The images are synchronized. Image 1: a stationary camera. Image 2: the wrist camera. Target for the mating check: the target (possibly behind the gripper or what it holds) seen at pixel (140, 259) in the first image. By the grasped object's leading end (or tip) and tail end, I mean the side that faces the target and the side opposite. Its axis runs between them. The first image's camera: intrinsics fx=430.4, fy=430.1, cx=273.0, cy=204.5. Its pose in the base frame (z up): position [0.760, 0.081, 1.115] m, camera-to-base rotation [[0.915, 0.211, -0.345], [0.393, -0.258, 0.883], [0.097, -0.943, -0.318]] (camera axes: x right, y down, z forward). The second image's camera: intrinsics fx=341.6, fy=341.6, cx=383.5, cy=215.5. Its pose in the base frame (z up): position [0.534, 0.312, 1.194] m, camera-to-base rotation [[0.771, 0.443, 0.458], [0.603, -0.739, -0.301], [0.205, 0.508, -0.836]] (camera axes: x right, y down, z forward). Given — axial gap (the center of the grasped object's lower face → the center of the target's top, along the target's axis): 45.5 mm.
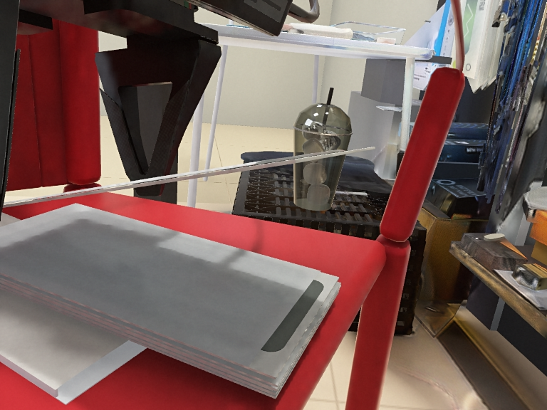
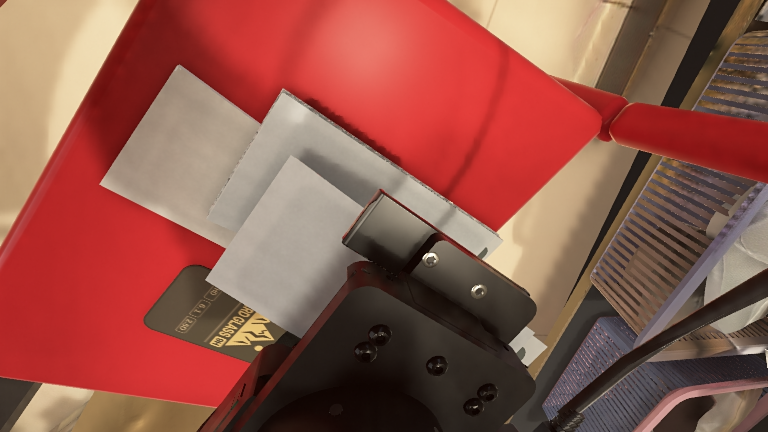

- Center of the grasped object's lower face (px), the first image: (133, 186)
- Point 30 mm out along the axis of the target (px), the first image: (140, 202)
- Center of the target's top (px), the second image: (372, 231)
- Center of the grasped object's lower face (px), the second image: (384, 313)
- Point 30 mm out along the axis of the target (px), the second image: (382, 260)
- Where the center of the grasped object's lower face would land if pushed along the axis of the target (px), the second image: (370, 263)
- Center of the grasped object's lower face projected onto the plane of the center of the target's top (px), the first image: (134, 286)
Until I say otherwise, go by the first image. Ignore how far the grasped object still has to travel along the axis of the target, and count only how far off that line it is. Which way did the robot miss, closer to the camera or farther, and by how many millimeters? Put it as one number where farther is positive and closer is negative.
-25.7 mm
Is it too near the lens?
Yes
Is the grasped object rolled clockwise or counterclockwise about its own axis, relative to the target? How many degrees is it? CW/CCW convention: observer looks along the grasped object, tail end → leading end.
2.0 degrees clockwise
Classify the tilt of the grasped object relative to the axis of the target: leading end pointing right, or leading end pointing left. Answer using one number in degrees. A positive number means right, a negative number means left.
10.0
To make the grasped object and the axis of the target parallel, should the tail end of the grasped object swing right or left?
Right
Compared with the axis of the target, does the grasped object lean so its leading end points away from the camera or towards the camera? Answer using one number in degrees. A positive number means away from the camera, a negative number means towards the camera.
-16.8
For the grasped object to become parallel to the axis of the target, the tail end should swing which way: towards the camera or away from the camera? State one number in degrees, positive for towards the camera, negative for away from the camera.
16.8
